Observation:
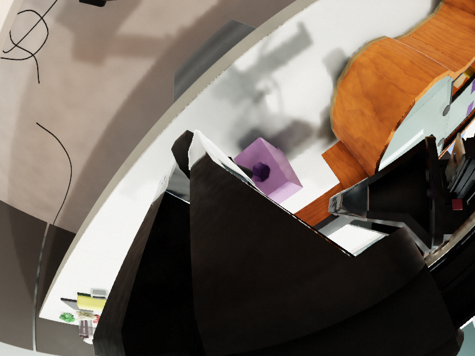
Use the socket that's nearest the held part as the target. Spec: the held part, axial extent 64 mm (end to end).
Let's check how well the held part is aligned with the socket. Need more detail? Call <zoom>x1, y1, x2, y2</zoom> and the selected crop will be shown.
<zoom>200, 140, 300, 240</zoom>
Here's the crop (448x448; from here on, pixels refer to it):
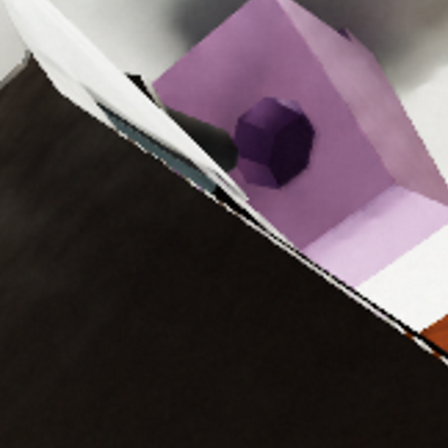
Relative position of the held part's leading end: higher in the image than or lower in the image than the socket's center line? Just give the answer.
lower
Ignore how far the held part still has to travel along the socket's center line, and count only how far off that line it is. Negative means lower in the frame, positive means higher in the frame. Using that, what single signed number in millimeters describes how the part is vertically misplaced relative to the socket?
-4.3 mm
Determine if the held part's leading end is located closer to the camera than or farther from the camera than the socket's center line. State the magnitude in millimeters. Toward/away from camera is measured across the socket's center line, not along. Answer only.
5.4 mm farther
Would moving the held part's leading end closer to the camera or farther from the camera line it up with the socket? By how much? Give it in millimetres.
5.4 mm closer
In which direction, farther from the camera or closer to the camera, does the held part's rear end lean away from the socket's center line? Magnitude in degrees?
6° closer
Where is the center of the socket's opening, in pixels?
[271, 142]
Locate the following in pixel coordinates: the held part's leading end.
[223, 157]
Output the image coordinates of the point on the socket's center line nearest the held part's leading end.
[265, 139]
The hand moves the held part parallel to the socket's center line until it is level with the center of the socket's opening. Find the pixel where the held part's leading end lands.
[230, 160]
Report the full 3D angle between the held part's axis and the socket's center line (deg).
6
